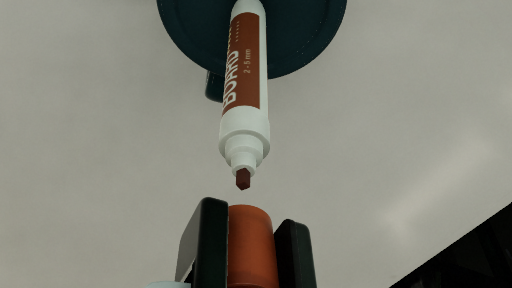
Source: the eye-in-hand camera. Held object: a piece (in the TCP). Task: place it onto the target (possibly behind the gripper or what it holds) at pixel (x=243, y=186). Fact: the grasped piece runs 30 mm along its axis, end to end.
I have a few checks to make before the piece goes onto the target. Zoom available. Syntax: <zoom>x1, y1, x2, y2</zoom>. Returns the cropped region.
<zoom>120, 118, 290, 288</zoom>
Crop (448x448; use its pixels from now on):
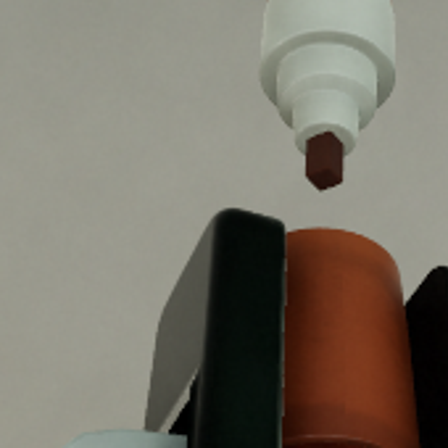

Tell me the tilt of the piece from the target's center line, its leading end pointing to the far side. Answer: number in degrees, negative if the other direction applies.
5

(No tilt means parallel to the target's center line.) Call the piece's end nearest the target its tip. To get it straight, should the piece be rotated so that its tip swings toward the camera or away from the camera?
Toward the camera

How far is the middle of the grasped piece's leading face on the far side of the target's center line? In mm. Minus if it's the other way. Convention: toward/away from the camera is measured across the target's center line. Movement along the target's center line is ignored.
-0.1
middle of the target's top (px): (324, 180)
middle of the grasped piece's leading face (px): (319, 281)
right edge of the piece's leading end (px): (401, 281)
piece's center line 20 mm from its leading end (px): (320, 441)
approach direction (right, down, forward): [0.00, -0.71, 0.71]
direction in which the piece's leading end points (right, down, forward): [-0.03, -0.64, 0.77]
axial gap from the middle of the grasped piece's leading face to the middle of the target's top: 14.5 mm
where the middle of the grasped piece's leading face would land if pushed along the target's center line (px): (322, 179)
